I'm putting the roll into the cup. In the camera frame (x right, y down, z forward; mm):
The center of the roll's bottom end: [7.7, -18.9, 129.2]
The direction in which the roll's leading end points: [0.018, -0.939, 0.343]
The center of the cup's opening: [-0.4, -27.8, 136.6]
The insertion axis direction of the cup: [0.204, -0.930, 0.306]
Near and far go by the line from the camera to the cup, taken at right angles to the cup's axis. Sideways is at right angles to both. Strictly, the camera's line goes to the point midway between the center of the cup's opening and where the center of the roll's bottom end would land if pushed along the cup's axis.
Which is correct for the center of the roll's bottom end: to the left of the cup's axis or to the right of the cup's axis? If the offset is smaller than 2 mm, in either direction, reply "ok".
Right

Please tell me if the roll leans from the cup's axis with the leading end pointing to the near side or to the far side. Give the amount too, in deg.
Far side, 3°

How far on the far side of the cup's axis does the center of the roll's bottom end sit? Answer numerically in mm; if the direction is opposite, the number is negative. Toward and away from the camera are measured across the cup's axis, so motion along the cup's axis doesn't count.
-5.0

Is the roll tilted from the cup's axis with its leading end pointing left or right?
Left
